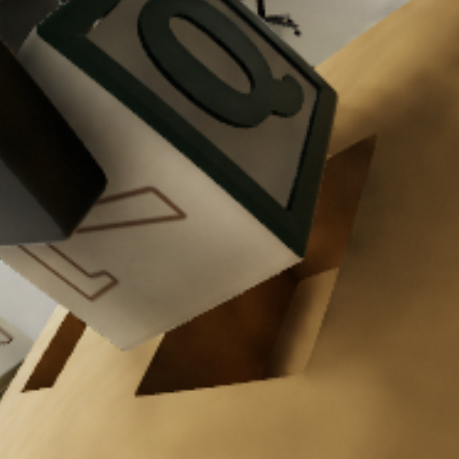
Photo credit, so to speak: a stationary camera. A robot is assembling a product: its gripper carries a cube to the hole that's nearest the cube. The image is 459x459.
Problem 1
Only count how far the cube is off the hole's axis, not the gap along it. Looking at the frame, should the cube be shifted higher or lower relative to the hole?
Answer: Lower
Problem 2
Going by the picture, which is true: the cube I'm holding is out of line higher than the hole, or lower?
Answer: higher
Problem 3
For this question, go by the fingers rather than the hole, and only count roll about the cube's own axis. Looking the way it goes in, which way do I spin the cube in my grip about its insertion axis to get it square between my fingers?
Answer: Clockwise
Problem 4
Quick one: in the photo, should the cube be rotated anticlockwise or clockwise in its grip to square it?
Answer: It should be rotated clockwise in its grip.
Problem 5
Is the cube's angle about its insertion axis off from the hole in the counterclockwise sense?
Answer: Yes.
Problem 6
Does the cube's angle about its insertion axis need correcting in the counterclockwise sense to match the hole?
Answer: No.
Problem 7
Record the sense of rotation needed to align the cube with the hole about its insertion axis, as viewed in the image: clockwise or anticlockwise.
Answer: clockwise
